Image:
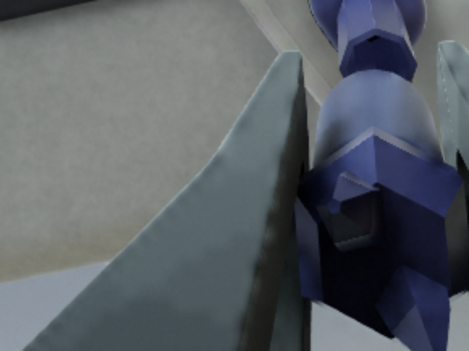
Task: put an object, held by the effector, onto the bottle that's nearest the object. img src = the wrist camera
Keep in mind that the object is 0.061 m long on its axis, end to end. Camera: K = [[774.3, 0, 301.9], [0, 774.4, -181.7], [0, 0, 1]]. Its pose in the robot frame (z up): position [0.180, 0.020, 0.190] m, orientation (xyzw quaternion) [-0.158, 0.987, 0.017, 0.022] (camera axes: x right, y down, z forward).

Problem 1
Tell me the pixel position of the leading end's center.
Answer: (375, 128)

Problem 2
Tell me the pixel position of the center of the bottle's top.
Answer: (378, 66)

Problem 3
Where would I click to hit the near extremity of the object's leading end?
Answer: (368, 68)

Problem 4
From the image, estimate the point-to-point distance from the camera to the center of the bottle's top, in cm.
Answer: 16.7 cm

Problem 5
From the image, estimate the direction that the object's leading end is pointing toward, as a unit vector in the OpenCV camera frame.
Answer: [0.08, 0.14, 0.99]

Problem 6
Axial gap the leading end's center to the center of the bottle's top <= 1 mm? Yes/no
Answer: no

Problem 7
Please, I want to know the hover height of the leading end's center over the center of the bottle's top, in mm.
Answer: 20.8

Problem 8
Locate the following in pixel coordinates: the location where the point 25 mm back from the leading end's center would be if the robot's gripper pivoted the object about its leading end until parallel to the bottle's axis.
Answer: (383, 200)

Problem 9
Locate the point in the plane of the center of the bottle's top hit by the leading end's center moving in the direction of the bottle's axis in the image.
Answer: (370, 85)

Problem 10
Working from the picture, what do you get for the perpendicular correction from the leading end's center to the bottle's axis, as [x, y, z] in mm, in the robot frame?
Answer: [-0.2, -4.2, 0.0]

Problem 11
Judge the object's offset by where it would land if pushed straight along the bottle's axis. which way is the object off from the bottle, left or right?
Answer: left

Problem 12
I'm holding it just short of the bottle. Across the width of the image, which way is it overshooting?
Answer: To the left.

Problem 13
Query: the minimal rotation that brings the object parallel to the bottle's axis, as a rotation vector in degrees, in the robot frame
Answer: [-8, -4, 0]

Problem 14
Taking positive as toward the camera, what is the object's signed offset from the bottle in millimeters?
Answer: -3.7 mm

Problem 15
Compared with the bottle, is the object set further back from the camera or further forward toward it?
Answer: Further back

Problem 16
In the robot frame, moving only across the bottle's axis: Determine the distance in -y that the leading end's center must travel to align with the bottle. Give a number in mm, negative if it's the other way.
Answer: 4.2

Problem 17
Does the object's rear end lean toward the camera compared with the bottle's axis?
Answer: yes

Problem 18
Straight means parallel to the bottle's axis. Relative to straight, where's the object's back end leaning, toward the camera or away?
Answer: It's leaning toward the camera.
